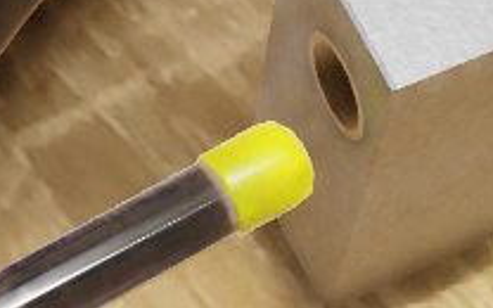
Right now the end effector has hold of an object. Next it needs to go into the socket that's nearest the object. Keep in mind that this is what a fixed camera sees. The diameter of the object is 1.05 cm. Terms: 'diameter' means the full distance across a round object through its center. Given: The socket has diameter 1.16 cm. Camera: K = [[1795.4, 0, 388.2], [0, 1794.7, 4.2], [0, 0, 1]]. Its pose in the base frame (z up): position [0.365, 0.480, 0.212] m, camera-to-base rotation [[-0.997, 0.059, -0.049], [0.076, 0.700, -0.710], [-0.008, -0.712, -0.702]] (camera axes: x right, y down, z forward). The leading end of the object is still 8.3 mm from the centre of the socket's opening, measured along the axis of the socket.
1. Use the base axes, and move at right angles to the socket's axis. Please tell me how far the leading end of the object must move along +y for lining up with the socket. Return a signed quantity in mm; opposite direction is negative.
-5.3

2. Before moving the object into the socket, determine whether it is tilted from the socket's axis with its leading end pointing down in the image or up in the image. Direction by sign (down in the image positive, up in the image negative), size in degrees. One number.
-6

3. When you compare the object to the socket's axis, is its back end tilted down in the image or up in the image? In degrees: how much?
Down, 6°

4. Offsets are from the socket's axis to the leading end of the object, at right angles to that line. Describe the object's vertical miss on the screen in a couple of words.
Too far down

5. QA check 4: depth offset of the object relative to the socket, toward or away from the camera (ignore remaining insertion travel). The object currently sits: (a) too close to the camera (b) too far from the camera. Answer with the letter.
a

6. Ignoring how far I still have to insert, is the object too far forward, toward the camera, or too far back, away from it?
It's too far forward.

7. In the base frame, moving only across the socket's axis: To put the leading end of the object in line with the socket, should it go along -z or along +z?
+z

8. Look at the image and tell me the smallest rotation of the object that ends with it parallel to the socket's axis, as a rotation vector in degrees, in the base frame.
[0, 0, -7]

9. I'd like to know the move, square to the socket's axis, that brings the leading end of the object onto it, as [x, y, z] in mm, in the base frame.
[2.4, -5.3, 1.8]

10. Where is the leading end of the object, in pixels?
(296, 154)

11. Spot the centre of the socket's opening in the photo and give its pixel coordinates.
(335, 85)

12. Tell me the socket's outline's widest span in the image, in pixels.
97 px

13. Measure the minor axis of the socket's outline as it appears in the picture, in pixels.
29 px

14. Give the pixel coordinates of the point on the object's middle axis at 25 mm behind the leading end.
(109, 257)

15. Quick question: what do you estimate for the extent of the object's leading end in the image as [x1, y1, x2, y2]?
[272, 116, 320, 192]

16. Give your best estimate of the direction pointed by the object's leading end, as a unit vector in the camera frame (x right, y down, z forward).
[0.81, -0.42, 0.41]

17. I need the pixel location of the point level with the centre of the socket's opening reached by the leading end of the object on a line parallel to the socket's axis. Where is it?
(359, 128)
